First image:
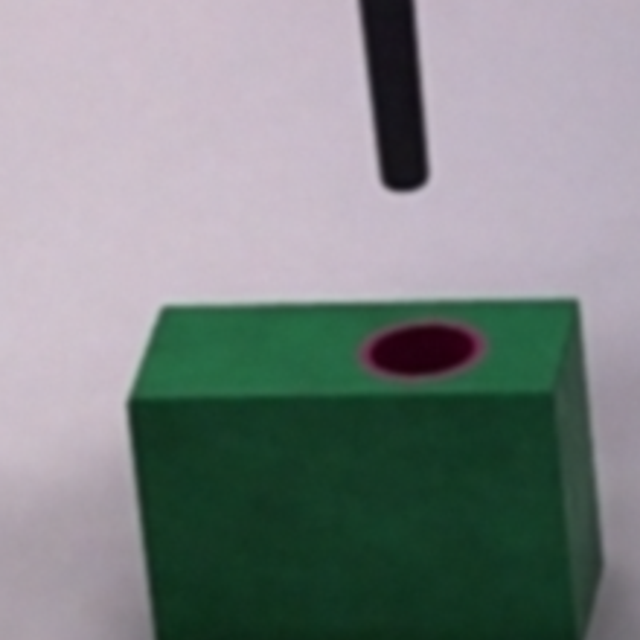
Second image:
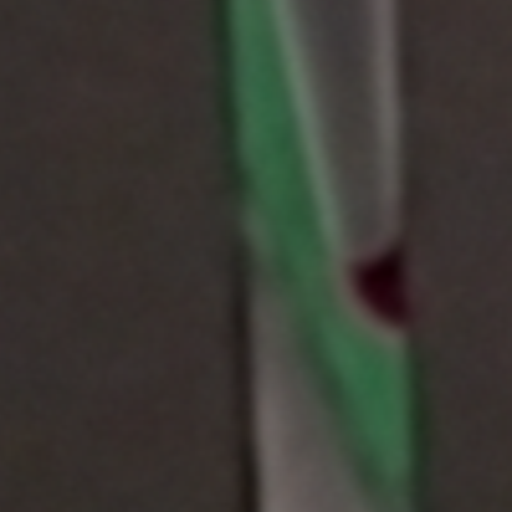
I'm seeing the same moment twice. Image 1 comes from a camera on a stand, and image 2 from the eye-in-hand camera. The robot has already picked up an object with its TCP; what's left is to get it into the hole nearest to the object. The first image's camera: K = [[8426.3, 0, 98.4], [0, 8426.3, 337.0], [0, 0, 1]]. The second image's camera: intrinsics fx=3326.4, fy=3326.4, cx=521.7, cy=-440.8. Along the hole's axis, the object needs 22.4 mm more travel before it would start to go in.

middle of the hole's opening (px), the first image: (422, 350)
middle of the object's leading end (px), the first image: (405, 185)
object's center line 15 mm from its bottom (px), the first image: (392, 59)
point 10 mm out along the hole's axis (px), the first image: (413, 267)
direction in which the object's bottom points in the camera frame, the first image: [0.11, 0.88, 0.46]
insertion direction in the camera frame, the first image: [0.11, 0.89, 0.45]
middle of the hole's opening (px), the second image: (420, 259)
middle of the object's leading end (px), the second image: (361, 227)
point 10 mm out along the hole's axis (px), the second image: (419, 228)
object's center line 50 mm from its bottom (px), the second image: (339, 27)
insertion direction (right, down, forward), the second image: [-0.02, 0.44, 0.90]
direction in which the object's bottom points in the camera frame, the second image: [-0.02, 0.43, 0.90]
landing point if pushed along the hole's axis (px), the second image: (367, 297)
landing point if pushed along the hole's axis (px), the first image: (425, 372)
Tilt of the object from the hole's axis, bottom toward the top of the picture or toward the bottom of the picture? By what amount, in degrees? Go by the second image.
0°
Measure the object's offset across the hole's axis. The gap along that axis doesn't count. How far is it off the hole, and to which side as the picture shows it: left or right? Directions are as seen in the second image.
4.3 mm to the left
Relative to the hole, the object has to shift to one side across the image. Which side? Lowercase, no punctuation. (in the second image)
right
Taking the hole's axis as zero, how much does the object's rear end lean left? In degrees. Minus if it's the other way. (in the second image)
1
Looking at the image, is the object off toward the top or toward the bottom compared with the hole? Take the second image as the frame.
It's off toward the bottom of the image.
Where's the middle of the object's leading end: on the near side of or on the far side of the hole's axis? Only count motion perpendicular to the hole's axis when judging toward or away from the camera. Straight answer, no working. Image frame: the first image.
near side
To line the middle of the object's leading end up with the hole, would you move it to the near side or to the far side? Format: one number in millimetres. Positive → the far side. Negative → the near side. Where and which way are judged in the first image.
5.3
